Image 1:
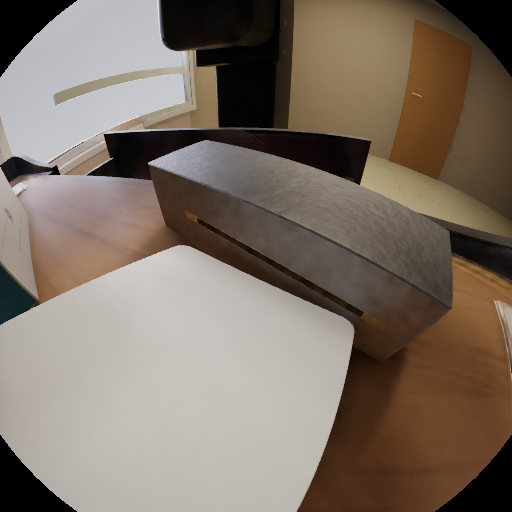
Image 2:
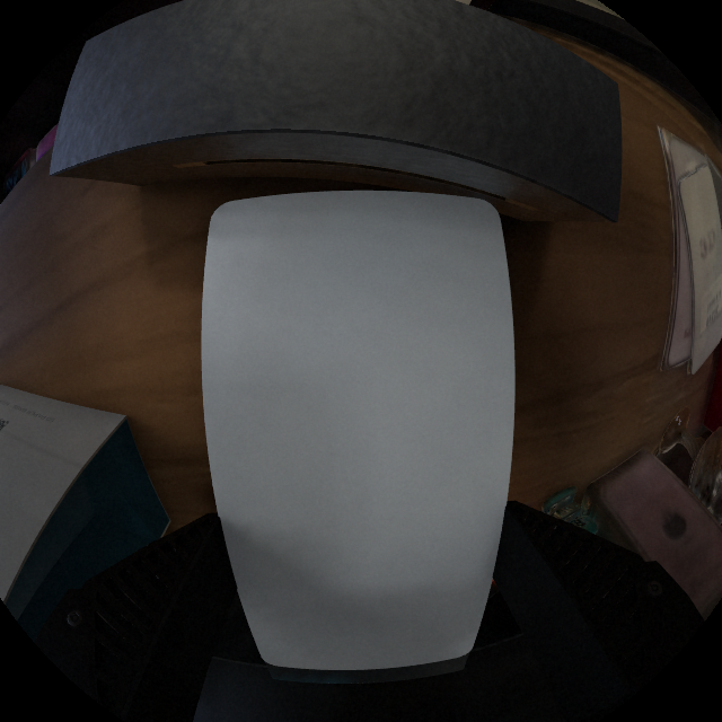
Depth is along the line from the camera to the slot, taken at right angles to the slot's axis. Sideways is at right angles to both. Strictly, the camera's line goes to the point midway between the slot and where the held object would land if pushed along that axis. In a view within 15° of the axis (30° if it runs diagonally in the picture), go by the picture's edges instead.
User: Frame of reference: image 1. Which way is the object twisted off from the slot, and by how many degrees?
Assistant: Counterclockwise, 2°
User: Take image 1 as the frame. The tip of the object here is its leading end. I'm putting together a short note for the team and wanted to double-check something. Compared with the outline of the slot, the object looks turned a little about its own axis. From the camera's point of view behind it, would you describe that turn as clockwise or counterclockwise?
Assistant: Counterclockwise
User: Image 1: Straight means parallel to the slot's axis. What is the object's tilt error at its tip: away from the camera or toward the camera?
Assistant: The tip is off by 24° away from the camera.
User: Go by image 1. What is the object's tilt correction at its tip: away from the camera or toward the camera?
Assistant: The tip needs 24° toward the camera.
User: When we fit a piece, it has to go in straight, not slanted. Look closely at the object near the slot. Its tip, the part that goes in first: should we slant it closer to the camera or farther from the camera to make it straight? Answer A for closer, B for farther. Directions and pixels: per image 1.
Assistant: A
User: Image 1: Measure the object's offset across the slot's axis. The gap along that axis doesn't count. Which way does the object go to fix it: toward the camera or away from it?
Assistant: Toward the camera, 6.5 mm.
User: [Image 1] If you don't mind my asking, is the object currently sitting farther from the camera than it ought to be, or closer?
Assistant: farther
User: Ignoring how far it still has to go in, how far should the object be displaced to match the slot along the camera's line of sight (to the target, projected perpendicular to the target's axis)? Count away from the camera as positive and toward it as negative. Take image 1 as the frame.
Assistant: -6.5 mm
